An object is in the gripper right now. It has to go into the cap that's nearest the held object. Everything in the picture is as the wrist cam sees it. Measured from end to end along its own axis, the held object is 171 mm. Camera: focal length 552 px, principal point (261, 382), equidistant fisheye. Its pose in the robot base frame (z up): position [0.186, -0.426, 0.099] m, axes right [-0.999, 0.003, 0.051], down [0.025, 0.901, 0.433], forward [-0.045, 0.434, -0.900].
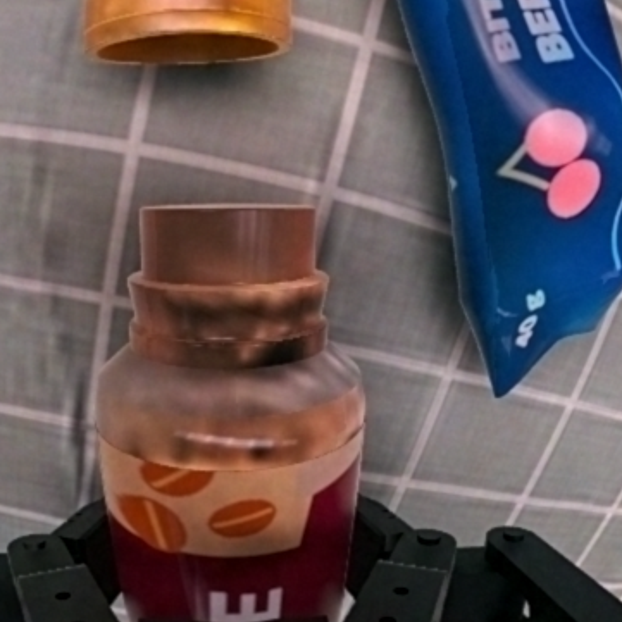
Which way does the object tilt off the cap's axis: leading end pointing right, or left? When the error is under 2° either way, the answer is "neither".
neither
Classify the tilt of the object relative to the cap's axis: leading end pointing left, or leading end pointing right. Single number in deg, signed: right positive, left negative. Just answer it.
1.1
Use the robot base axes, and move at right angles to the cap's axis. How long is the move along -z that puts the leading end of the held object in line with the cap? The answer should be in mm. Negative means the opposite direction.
1.9
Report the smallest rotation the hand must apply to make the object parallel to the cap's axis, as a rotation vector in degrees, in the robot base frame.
[-5, 0, 1]
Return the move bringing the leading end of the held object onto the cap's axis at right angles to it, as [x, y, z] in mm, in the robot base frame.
[7.0, 0.0, -1.9]
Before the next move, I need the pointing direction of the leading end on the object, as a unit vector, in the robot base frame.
[-0.02, -0.99, -0.11]
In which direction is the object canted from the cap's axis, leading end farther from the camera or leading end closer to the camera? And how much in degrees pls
Farther, 5.4°
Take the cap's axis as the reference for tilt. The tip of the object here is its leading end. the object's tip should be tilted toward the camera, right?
yes
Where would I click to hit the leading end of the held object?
(227, 205)
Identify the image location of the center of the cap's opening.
(188, 50)
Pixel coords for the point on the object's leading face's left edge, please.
(140, 207)
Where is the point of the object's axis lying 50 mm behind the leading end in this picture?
(230, 449)
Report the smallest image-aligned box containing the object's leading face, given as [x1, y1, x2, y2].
[139, 204, 315, 208]
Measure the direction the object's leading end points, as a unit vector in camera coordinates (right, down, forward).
[0.01, -0.94, -0.33]
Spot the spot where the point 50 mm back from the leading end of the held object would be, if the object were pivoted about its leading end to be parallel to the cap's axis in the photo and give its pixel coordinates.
(233, 439)
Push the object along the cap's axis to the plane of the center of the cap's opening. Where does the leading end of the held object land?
(226, 47)
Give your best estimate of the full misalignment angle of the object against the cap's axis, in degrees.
5.5°
